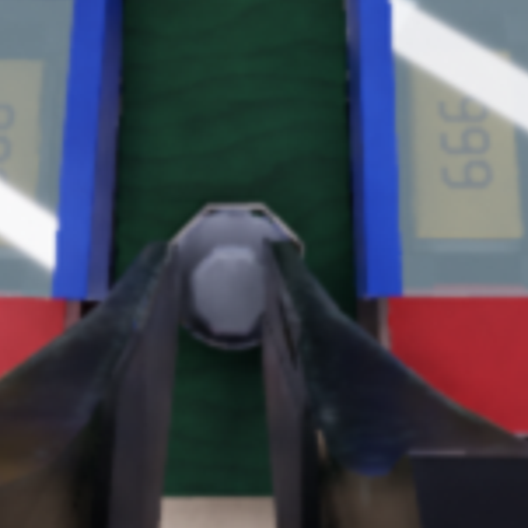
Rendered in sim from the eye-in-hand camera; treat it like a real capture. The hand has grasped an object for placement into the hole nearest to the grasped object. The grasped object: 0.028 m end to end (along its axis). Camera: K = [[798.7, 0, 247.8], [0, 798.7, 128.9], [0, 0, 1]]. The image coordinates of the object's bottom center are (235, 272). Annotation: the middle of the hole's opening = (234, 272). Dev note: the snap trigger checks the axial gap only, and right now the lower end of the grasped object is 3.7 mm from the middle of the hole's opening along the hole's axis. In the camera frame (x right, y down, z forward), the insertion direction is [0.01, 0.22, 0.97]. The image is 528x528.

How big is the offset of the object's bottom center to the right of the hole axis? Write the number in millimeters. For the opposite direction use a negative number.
+0.3
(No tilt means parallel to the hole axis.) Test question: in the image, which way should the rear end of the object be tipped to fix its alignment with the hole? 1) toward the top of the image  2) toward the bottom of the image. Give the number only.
1
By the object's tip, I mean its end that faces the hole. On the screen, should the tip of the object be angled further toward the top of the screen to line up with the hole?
No
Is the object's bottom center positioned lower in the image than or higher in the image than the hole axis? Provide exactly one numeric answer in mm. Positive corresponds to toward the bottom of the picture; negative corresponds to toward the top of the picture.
0.0
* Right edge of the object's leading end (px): (298, 272)
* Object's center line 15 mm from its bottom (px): (233, 282)
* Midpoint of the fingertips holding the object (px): (230, 230)
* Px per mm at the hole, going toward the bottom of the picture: 4.8
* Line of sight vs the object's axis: 7.6 degrees
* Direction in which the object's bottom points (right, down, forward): [0.01, 0.05, 1.00]
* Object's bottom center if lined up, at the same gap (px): (234, 271)
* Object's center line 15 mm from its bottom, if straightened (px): (232, 268)
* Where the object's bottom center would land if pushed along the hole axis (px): (235, 273)
